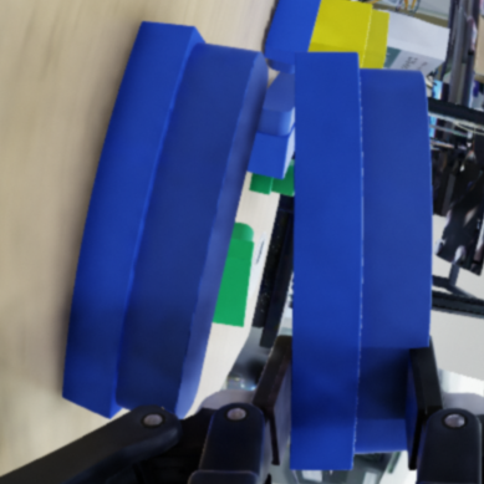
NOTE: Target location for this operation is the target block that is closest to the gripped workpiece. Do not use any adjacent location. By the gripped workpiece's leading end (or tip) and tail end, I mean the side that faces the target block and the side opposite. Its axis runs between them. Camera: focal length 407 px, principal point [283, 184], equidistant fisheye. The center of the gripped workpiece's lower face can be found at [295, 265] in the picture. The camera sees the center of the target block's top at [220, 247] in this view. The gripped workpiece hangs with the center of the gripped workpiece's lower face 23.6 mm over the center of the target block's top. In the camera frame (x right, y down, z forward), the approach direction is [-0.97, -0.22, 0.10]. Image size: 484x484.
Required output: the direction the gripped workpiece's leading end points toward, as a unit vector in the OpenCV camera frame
[-1.00, 0.00, 0.07]
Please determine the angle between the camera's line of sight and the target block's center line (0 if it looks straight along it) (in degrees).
77
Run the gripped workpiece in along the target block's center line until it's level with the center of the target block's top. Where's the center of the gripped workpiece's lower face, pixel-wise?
[222, 247]
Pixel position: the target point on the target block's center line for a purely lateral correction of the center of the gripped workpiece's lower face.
[294, 265]
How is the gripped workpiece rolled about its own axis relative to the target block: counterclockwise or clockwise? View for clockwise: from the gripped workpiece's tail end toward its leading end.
clockwise
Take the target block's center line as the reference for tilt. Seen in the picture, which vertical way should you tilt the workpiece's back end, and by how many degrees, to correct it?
Down, 13°
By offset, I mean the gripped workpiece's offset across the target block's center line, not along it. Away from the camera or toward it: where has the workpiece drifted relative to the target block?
Away from it
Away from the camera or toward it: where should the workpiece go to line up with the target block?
Toward it
